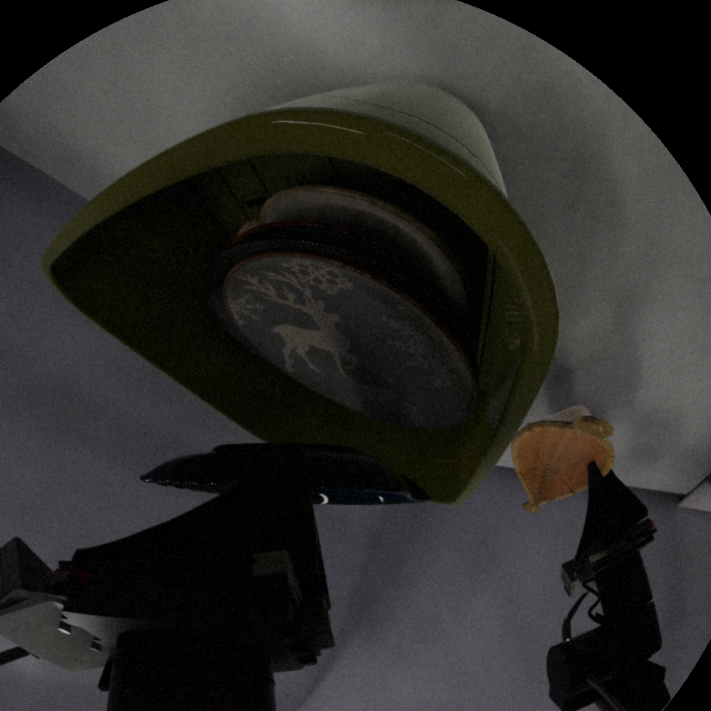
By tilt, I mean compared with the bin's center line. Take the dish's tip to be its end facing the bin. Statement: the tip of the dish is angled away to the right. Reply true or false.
false
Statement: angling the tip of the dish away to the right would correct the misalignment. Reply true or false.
true
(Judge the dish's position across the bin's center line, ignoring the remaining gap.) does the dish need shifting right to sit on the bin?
no
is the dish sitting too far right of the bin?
yes
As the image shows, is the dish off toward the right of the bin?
Yes
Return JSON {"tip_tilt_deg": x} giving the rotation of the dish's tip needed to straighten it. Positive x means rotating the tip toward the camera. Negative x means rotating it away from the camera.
{"tip_tilt_deg": 5}
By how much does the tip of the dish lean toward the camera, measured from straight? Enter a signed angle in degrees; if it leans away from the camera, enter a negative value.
-5°
